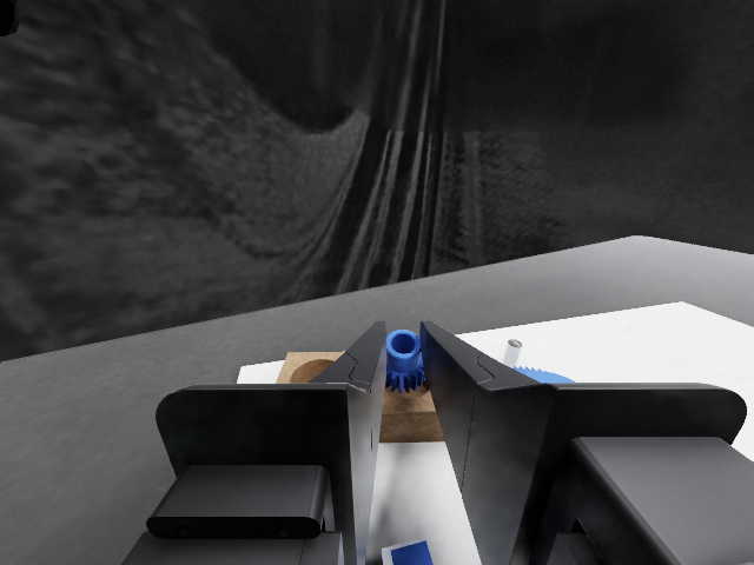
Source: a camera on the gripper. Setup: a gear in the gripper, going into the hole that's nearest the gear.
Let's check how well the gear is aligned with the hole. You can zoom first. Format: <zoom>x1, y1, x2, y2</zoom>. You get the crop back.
<zoom>360, 290, 480, 410</zoom>
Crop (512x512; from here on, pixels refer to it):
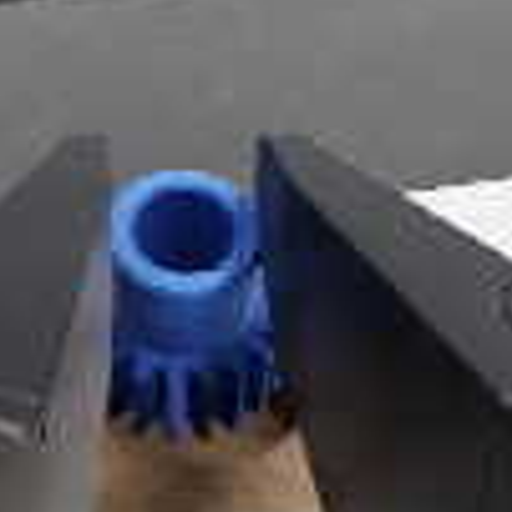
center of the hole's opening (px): [191, 371]
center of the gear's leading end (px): [175, 347]
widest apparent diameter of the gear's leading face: 208 px
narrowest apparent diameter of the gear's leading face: 179 px
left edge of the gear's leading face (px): [73, 333]
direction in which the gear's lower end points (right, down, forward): [0.02, 0.78, 0.62]
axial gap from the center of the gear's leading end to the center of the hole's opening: 3 mm
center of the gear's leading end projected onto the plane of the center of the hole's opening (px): [173, 367]
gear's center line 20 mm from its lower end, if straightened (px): [188, 196]
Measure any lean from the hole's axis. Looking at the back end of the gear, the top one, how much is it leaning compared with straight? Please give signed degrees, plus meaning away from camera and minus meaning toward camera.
-15°
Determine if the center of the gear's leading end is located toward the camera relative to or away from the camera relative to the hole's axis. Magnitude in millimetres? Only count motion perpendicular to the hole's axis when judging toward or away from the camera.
0 mm
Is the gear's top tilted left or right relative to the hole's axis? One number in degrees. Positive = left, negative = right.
0
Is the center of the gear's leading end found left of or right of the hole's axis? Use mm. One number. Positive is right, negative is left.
-2
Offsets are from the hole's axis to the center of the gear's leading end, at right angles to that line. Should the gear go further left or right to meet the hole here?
right
